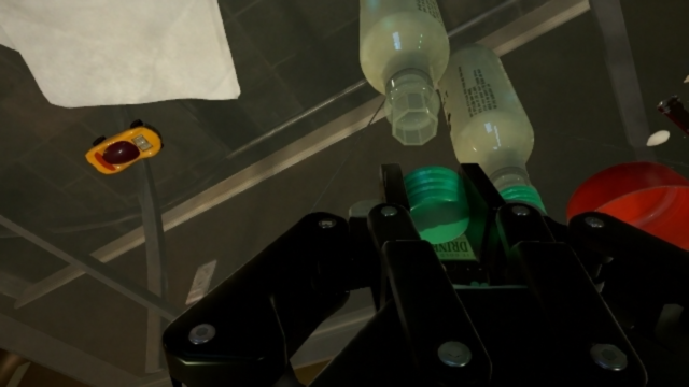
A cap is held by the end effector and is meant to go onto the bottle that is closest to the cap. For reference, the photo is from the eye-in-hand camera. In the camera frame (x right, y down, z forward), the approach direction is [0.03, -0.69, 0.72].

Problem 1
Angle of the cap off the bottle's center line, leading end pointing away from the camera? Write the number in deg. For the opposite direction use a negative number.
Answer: -1

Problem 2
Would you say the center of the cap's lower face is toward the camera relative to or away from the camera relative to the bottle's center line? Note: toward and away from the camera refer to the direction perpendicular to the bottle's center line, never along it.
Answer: Away

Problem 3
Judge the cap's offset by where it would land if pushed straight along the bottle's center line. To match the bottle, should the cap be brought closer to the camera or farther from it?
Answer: Closer
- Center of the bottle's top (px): [414, 127]
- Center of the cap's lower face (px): [429, 189]
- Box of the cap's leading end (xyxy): [396, 164, 463, 212]
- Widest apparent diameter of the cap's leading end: 68 px
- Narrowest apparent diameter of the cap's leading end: 47 px
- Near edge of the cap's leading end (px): [425, 165]
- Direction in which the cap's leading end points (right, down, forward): [0.02, -0.71, 0.71]
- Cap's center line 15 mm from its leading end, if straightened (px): [434, 218]
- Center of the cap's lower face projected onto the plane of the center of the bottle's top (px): [421, 138]
